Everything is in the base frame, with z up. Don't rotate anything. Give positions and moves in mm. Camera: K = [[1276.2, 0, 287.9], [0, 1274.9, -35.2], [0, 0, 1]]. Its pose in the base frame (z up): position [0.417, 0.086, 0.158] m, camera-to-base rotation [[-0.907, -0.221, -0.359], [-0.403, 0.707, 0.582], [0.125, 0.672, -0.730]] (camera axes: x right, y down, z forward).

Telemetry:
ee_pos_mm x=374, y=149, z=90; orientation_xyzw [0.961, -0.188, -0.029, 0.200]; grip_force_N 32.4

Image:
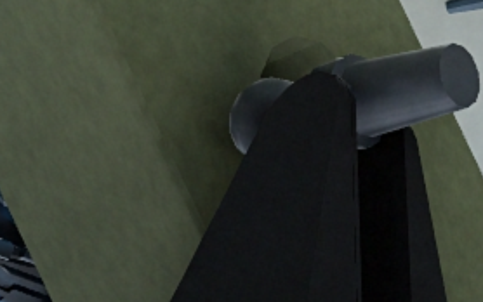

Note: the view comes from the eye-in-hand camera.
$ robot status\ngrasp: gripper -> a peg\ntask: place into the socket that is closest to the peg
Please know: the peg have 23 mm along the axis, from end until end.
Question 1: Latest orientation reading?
[0.961, -0.188, -0.029, 0.200]

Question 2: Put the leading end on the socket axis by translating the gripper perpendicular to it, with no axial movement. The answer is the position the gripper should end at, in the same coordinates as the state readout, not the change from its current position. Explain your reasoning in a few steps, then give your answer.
Now at x=374, y=149, z=90
Move by x=-10, y=1, z=-7
x: 374 - 10 = 364
y: 149 + 1 = 150
z: 90 - 7 = 83
Final answer: x=364, y=150, z=83

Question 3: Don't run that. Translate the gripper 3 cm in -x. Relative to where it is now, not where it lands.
x=-30, y=0, z=0
